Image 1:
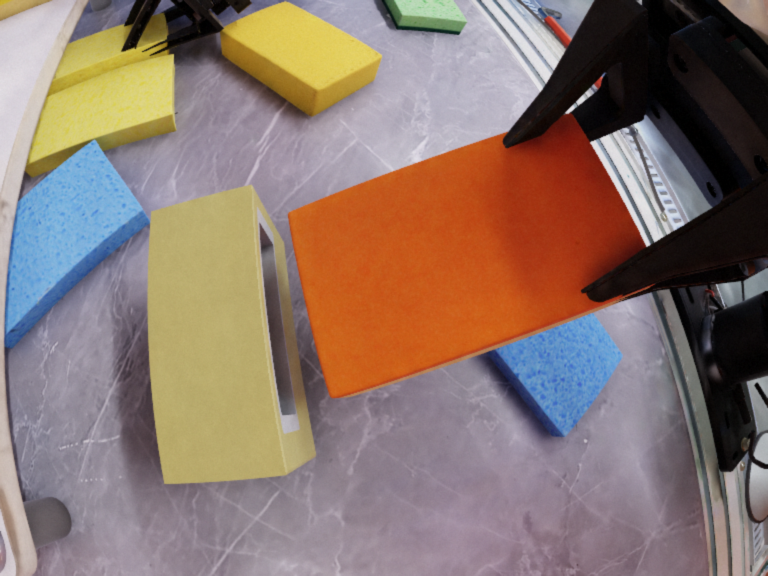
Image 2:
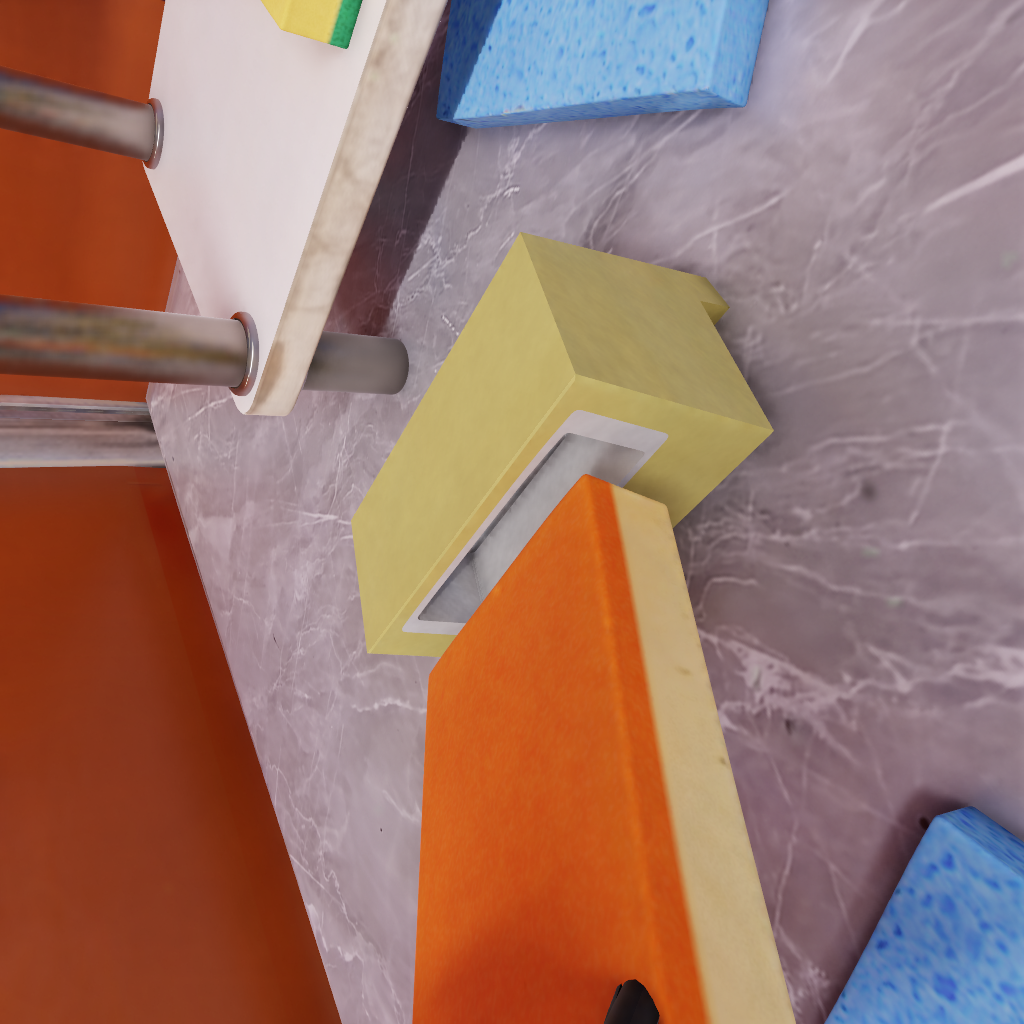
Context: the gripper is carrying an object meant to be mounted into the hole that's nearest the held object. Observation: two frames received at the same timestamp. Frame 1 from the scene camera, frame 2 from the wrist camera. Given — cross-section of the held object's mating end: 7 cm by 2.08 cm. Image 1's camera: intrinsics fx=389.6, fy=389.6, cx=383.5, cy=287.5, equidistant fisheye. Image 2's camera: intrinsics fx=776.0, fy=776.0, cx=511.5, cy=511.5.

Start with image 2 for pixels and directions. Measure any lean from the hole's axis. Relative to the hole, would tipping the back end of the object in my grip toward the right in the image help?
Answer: Yes

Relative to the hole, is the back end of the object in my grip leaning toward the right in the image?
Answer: No

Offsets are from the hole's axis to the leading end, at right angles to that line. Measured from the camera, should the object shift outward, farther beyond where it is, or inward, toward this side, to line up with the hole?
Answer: Outward

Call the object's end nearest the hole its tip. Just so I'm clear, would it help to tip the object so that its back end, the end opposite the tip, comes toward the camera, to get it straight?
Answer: No

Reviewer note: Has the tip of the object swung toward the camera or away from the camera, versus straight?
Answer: The tip has swung 12° away from the camera.

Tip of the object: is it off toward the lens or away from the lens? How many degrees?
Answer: Away from the lens, 12°
